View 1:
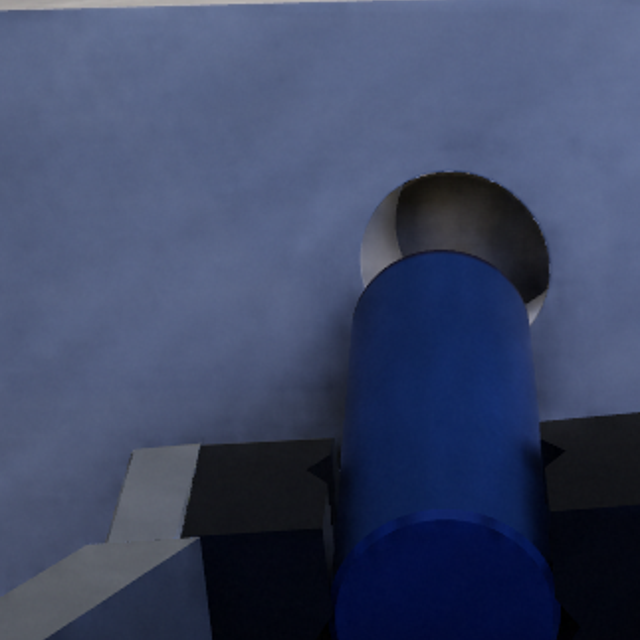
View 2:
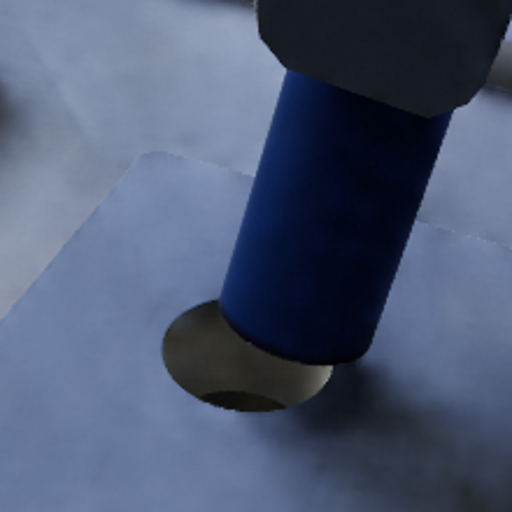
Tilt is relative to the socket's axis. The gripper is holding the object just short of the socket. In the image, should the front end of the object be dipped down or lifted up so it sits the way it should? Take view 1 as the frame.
down
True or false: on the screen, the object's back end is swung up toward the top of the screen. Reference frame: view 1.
False
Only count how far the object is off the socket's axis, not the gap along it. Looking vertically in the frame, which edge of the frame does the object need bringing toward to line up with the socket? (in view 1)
The top edge
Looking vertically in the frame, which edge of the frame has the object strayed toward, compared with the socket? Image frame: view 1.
The bottom edge
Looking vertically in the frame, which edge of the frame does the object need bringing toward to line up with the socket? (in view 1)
The top edge
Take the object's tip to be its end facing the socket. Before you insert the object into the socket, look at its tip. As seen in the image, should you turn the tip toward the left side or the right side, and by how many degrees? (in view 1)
The right side, 12 degrees
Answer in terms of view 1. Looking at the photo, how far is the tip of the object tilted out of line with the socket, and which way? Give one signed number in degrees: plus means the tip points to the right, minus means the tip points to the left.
-12°
